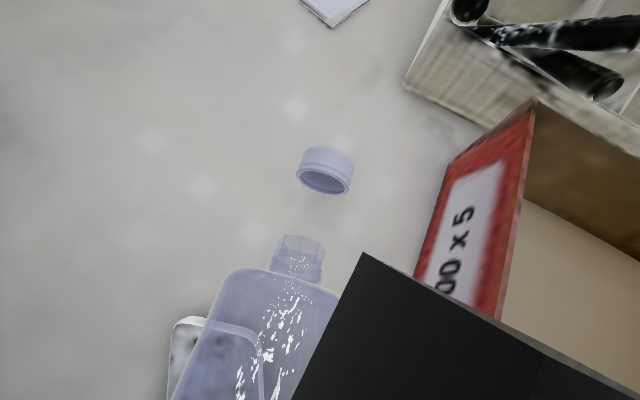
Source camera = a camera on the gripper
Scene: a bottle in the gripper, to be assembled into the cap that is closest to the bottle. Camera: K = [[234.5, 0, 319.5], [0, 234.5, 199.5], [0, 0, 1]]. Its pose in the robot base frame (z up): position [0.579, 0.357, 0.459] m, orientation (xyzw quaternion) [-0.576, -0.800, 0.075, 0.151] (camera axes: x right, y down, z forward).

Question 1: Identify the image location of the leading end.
[302, 245]
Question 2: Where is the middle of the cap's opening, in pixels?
[321, 183]
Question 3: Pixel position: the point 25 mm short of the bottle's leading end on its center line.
[288, 294]
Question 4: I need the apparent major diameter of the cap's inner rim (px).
47
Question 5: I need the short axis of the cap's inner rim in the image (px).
19
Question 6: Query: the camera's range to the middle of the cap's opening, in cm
13.0 cm
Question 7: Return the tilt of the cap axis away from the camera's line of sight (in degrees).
67
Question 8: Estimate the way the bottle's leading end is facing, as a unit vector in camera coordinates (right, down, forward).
[0.23, -0.81, 0.54]
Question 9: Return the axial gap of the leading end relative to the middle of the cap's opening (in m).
0.035
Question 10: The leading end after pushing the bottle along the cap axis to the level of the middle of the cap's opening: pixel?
[321, 187]
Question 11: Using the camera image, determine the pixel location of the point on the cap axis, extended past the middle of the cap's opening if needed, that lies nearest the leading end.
[302, 243]
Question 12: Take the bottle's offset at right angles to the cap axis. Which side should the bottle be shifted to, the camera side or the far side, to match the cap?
The camera side, 6 mm.
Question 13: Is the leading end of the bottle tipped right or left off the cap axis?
Left
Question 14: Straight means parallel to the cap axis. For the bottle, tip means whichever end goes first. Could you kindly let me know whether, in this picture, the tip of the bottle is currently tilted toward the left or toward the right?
The tip is tilted toward the left.
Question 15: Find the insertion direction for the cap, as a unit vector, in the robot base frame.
[-1.00, 0.00, 0.00]
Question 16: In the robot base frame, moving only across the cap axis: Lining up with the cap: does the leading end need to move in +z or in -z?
+z
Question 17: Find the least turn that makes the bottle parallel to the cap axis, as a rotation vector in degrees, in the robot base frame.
[0, 14, -1]
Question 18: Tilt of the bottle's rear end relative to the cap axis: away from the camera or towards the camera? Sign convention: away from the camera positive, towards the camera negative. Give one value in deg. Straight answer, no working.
-14
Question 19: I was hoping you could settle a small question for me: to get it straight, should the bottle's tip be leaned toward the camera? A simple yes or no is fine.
Yes
